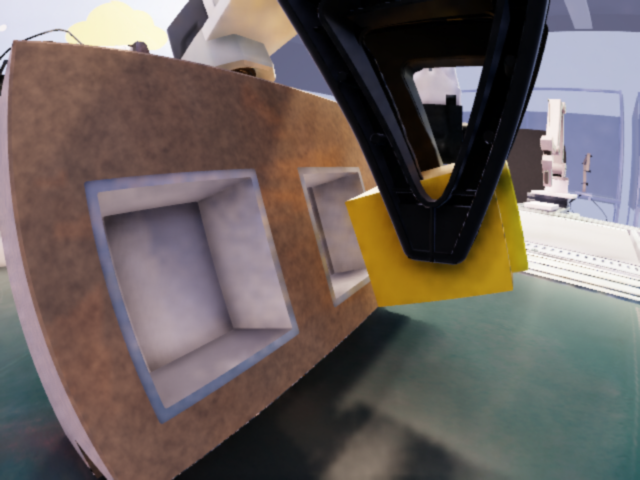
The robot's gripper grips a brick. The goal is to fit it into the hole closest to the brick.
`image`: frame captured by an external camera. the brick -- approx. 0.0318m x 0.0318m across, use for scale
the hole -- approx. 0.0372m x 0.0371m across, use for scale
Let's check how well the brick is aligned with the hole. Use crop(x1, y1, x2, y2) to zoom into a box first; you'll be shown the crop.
crop(200, 90, 520, 410)
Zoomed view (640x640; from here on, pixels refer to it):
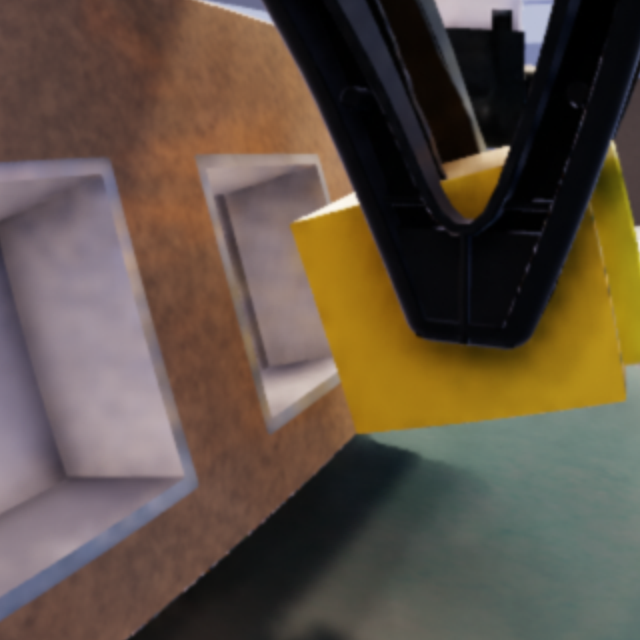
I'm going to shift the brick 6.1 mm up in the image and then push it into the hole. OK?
No. Roll the brick 7.3° clockwise, as seen from its tail end. Then make that move, and guide it straight in.
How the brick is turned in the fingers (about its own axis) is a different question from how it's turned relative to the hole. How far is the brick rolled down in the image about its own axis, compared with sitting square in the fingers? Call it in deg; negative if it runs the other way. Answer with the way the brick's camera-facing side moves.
7.2
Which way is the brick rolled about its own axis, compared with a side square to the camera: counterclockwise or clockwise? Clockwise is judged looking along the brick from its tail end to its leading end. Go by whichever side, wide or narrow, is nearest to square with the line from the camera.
counterclockwise
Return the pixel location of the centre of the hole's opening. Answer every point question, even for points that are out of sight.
(297, 273)
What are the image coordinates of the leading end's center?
(363, 297)
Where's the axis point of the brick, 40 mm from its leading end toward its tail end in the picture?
(616, 244)
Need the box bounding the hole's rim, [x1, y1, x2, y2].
[205, 164, 364, 418]
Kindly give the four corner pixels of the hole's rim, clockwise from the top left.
(205, 168), (316, 164), (364, 352), (272, 418)
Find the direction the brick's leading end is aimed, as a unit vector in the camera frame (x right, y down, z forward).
[-0.80, 0.18, 0.57]
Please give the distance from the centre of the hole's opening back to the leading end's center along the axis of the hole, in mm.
10.6 mm
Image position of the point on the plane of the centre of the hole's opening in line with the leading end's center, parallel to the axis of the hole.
(305, 309)
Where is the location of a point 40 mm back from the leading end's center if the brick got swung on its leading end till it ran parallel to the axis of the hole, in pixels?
(616, 245)
